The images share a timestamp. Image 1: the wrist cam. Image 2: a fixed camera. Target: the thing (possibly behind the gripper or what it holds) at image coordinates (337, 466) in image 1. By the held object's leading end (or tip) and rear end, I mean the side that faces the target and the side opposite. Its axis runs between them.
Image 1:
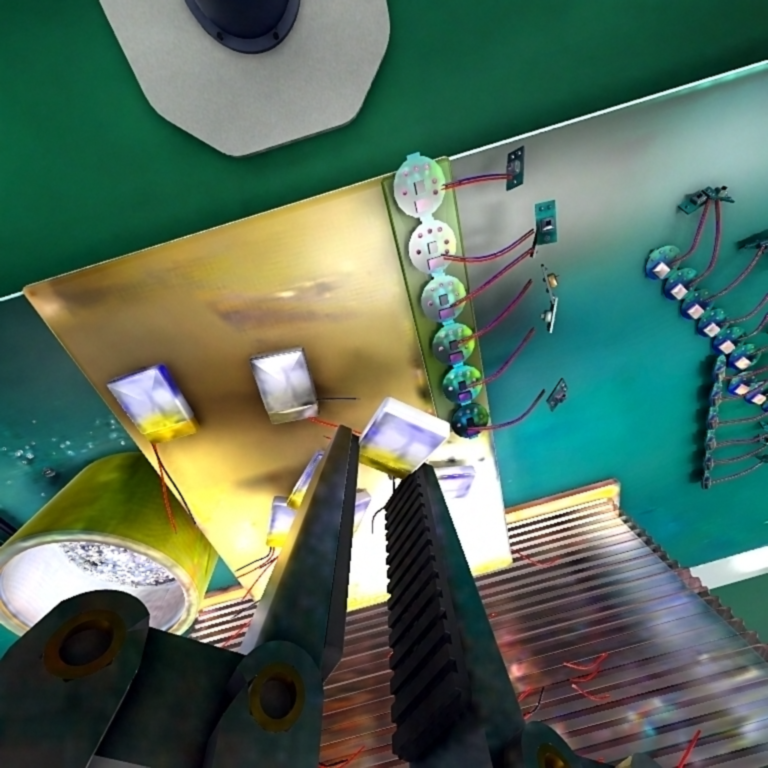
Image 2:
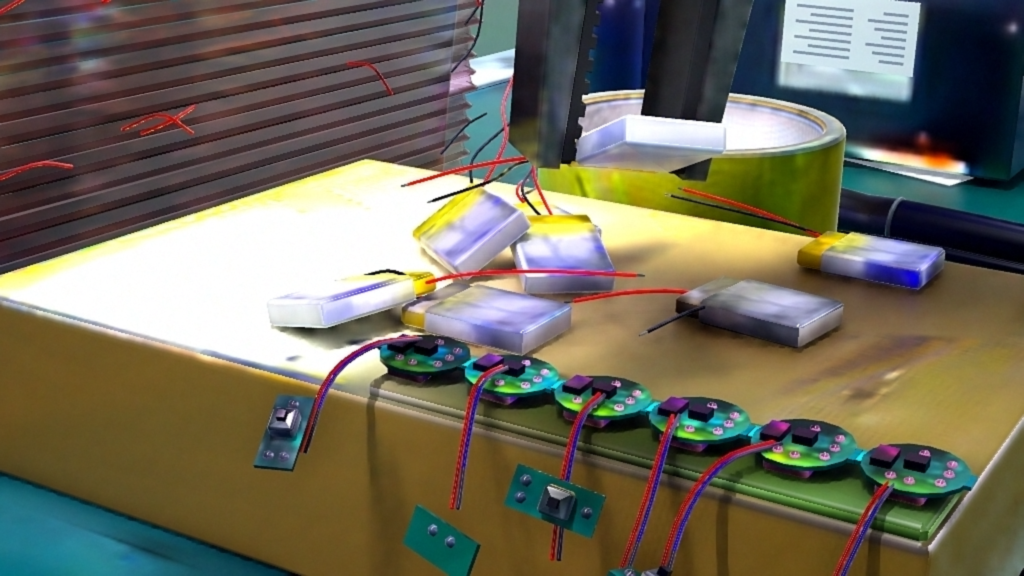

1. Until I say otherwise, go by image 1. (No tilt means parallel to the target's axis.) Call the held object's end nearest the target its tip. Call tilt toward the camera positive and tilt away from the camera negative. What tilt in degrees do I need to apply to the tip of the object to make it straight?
-17°

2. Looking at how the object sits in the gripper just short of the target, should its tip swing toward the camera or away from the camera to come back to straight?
Its tip should swing 17° away from the camera.

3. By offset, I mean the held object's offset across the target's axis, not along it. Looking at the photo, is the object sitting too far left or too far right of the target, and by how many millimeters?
Too far right, 22.6 mm

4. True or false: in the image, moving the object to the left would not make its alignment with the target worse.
True

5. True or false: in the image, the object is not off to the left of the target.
True

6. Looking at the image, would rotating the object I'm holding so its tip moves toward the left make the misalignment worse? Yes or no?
No

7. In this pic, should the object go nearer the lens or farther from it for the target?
Farther

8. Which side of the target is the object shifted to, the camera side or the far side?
The camera side, 15.1 mm.

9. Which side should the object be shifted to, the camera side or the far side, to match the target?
The far side, 15.1 mm.
